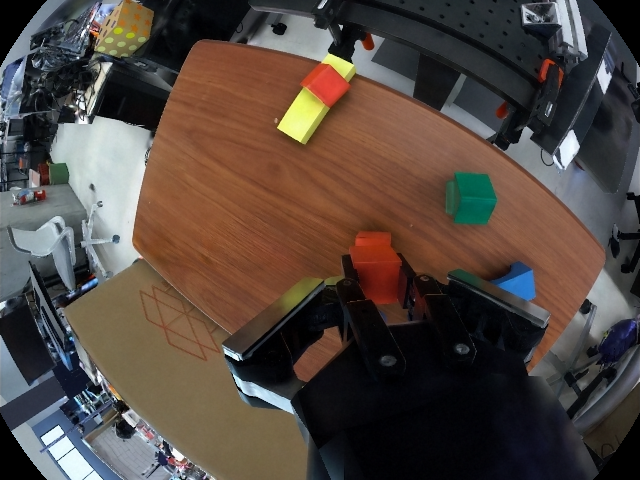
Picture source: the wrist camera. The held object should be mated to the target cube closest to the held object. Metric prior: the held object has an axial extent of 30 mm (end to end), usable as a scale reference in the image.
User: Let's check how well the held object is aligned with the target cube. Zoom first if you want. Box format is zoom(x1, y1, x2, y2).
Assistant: zoom(340, 210, 440, 310)
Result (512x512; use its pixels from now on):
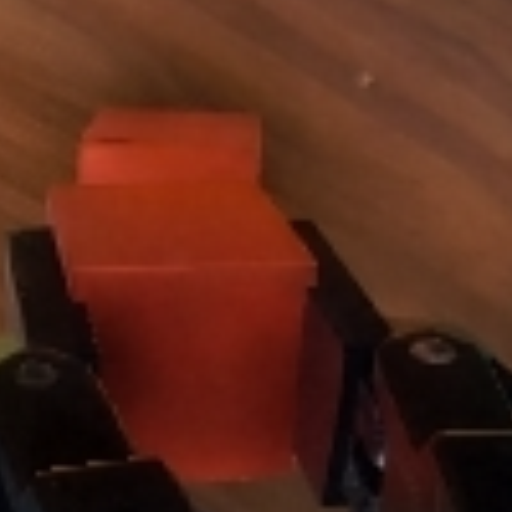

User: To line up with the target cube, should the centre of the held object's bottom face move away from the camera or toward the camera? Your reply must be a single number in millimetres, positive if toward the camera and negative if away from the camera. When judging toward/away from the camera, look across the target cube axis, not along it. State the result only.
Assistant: -0.6

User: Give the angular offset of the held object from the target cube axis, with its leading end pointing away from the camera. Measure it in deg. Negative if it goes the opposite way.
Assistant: -1

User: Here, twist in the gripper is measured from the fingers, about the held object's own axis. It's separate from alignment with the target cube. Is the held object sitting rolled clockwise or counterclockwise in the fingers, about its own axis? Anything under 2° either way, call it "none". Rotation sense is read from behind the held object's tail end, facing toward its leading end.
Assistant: none

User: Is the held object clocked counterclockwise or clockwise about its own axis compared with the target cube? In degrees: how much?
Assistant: 0°

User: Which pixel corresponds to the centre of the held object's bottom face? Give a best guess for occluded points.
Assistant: (147, 279)

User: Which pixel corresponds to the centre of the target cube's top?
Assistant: (166, 233)

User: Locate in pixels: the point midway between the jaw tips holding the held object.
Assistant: (157, 289)

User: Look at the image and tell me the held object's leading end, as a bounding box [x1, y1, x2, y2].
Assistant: [41, 179, 255, 375]

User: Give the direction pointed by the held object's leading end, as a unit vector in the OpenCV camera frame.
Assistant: [0.01, -0.29, 0.96]

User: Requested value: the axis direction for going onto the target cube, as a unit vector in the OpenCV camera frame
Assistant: [0.28, -0.19, 0.94]

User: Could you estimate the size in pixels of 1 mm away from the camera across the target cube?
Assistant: 6.0

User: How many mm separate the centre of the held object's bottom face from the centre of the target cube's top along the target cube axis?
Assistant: Hard to tell at this size: about 24 to 46 mm. A closer look would settle it.

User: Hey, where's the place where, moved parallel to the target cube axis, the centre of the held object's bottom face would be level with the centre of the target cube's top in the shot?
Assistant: (164, 229)

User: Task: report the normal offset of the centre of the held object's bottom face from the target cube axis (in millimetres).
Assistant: 0.7 mm
